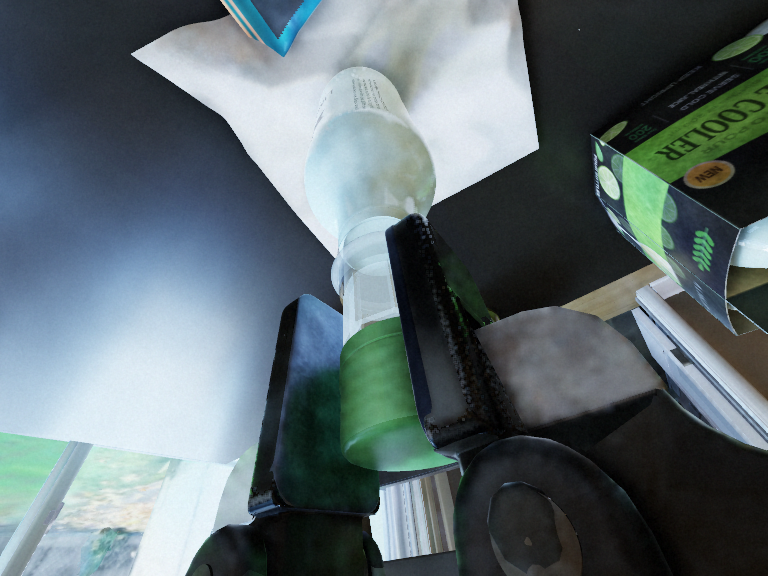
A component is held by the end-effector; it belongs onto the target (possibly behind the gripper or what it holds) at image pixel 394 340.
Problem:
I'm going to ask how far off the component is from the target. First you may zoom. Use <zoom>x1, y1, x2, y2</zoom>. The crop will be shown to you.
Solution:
<zoom>280, 270, 490, 480</zoom>
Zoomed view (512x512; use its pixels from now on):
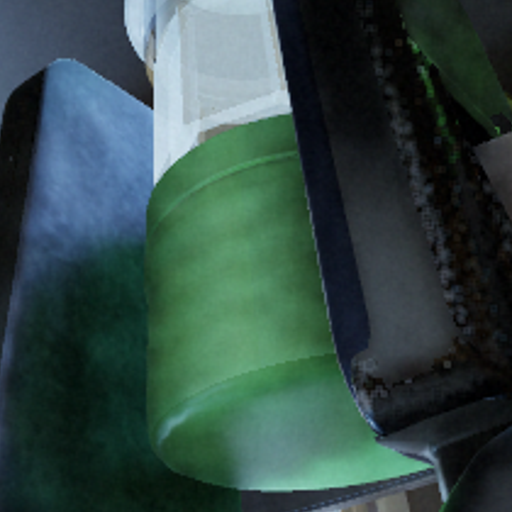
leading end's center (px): x=304, y=210
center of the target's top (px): x=279, y=172
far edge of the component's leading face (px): x=315, y=283
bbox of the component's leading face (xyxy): [146, 108, 460, 286]
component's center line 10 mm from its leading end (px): x=323, y=329
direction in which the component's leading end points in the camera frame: [-0.09, -0.70, 0.71]
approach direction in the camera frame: [-0.10, -0.71, 0.70]

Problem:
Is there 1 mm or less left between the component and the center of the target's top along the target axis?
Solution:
no
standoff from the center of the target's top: 2.9 mm
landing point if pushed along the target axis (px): x=299, y=180

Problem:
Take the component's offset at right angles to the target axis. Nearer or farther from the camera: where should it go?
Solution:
nearer

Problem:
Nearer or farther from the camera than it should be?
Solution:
farther

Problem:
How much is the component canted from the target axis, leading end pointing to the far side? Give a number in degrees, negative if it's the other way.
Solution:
0.8
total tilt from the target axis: 1.0 deg
